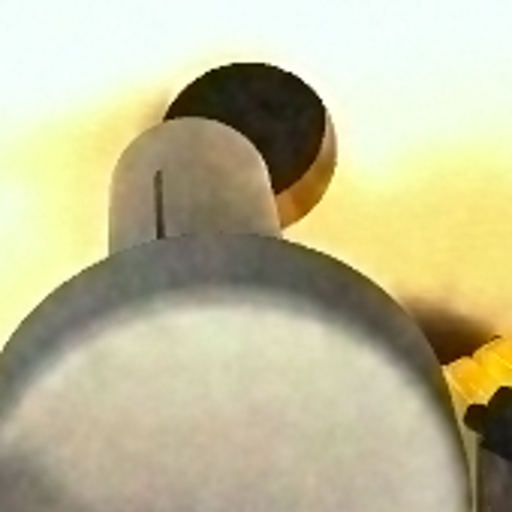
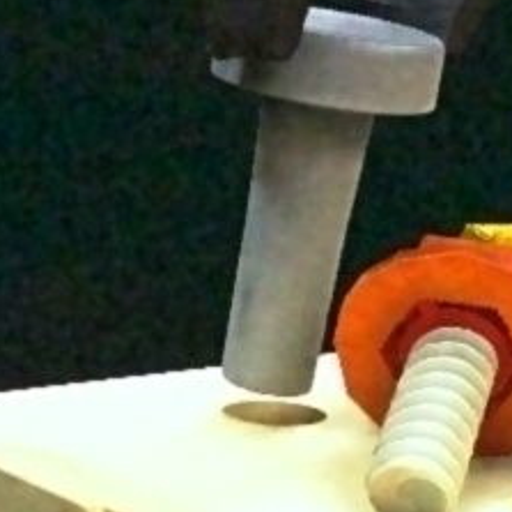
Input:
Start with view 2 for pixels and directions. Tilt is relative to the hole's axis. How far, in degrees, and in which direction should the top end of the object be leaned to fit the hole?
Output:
7° to the left
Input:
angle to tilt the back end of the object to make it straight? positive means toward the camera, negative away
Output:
-5°
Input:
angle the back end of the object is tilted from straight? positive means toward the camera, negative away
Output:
+5°
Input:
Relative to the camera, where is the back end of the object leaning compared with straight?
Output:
Toward the camera
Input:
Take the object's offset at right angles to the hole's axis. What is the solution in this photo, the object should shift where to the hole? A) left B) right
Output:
B
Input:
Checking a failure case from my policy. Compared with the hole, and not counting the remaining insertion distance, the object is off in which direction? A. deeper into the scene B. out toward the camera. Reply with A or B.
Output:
B
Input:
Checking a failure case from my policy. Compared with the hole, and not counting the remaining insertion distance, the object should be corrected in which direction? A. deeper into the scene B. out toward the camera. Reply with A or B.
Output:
A
